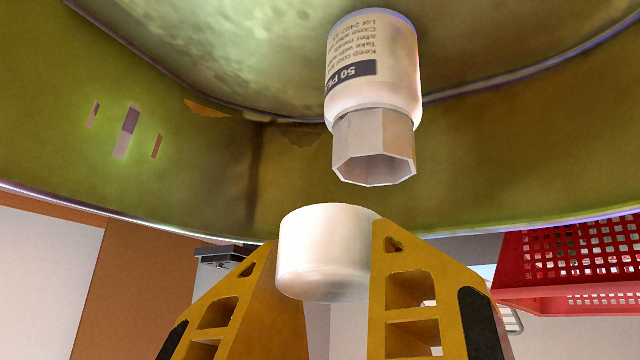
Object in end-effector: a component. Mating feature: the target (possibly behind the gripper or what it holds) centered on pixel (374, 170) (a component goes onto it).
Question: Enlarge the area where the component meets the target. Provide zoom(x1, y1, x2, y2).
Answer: zoom(180, 90, 450, 360)
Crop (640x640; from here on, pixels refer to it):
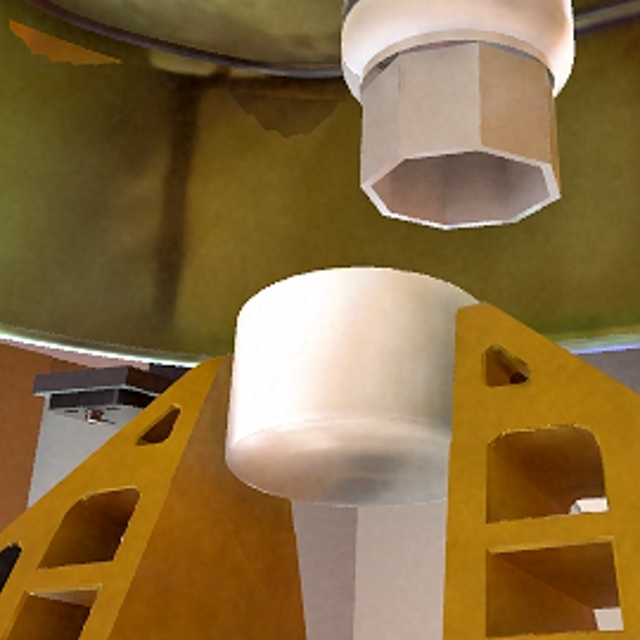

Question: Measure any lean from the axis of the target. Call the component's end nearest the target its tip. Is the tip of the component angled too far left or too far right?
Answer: Too far left

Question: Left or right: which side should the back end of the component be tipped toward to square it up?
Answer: Left

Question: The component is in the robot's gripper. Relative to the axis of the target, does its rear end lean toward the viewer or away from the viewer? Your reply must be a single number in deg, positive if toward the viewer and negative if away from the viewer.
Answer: 10
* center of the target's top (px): (460, 191)
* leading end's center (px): (363, 328)
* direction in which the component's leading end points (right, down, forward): [0.02, -0.83, 0.55]
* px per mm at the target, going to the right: 6.9
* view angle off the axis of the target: 65°
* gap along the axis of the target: 21.2 mm
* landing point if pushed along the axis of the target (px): (367, 188)
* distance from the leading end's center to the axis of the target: 13.6 mm
